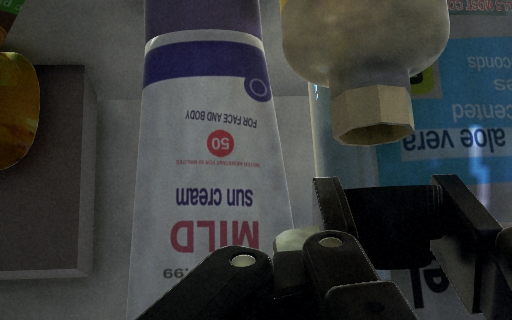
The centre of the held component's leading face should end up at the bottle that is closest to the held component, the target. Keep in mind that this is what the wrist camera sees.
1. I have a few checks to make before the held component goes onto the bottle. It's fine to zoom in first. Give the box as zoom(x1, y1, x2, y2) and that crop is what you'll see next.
zoom(270, 80, 470, 280)
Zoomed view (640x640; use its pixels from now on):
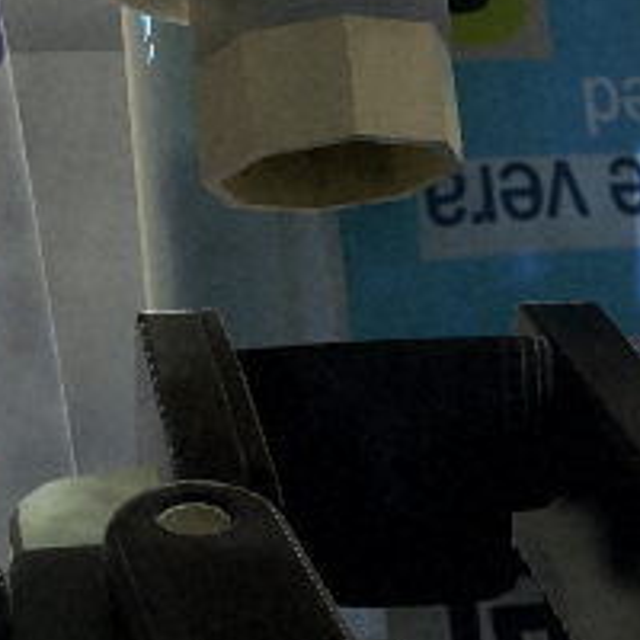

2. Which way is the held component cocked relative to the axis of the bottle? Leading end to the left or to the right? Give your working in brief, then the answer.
Leading end at [378, 346]
20 mm back along its center line: [393, 590]
If it were straight, that would be at [405, 589]
The difference has a component of 11.7 px to the left
At about 12.62 px/mm, that's 11.7 / 12.62 = 0.9 mm
Its back end leans asin(0.9 / 20) = 3° that way, so its leading end points to the right
Answer: right

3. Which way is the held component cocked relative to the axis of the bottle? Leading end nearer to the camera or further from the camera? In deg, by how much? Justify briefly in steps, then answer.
If it were straight, the held component would be seen about 78° from end-on
It's seen about 88° from end-on
Its back end leans 88 - 78 = 10° further from the camera, so its leading end points nearer to the camera
Answer: nearer, 10 degrees
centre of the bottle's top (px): [333, 176]
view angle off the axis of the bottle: 73 degrees
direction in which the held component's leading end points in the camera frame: [-0.04, -0.99, 0.10]
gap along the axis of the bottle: 14.6 mm
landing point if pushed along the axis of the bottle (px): [359, 178]
